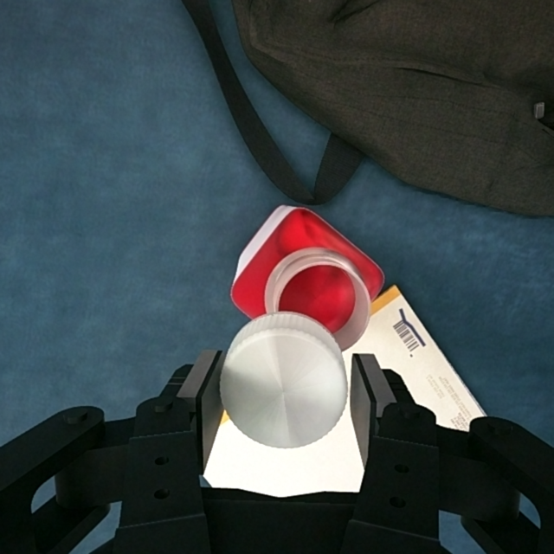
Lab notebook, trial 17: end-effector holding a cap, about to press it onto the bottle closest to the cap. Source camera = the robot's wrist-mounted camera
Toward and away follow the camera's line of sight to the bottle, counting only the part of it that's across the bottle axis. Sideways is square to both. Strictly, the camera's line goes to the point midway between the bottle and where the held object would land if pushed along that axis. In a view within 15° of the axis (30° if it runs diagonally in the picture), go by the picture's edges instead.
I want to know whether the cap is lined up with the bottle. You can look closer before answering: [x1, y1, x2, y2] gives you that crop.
[100, 220, 420, 540]
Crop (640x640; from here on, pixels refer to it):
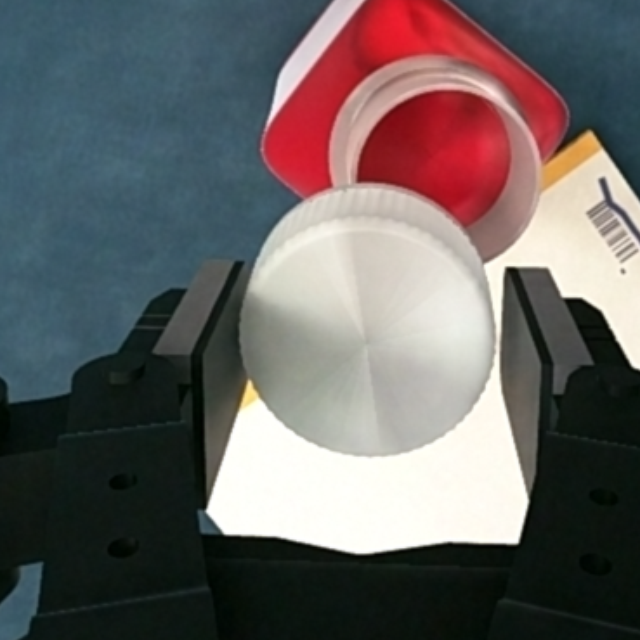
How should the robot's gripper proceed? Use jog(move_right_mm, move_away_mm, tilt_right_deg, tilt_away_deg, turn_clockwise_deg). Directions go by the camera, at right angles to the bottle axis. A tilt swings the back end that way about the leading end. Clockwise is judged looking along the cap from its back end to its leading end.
jog(19.9, -12.7, 6, 0, 0)
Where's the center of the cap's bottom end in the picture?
(370, 296)
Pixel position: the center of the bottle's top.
(447, 180)
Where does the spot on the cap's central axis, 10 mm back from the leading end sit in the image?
(369, 320)
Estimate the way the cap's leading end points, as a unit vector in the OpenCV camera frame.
[0.04, -0.20, 0.98]
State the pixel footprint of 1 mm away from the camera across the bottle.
5.5
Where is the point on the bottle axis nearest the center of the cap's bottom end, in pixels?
(452, 188)
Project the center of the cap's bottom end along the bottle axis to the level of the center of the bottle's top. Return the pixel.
(368, 284)
